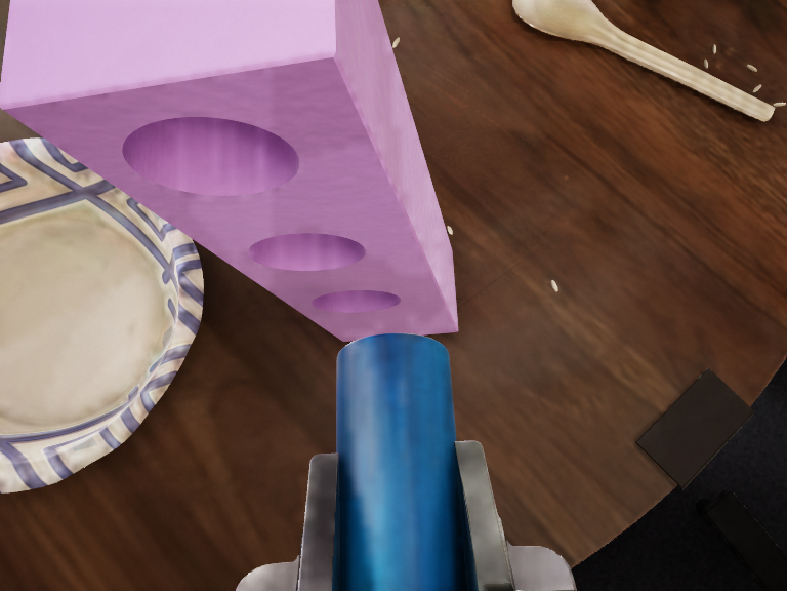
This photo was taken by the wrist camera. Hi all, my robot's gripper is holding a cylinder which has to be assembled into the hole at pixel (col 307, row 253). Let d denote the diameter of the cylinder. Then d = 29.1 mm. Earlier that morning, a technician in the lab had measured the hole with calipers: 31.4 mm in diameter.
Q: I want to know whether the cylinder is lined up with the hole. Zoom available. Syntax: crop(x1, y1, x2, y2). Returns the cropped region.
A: crop(210, 101, 700, 591)
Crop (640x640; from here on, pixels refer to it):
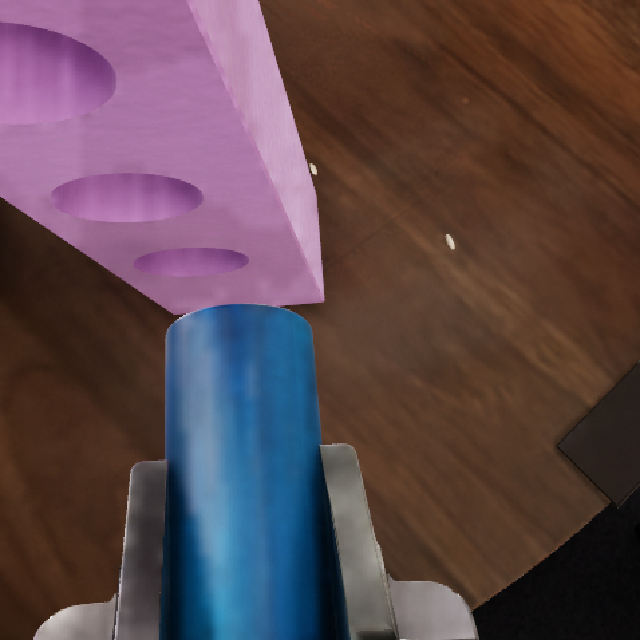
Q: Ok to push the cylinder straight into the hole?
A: No. Swing the cylinder's back end 14° away from the camera, pivoting on its leading end. Move the cylinder 21.6 mm left. Then push it straight in.
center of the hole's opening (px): (127, 199)
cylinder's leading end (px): (239, 332)
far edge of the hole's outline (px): (132, 222)
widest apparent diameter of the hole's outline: 154 px
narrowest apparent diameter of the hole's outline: 49 px
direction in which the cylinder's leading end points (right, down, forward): [-0.04, -0.88, 0.48]
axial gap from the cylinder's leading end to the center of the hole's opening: 28.5 mm
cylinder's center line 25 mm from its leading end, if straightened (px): (245, 461)
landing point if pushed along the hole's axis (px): (232, 196)
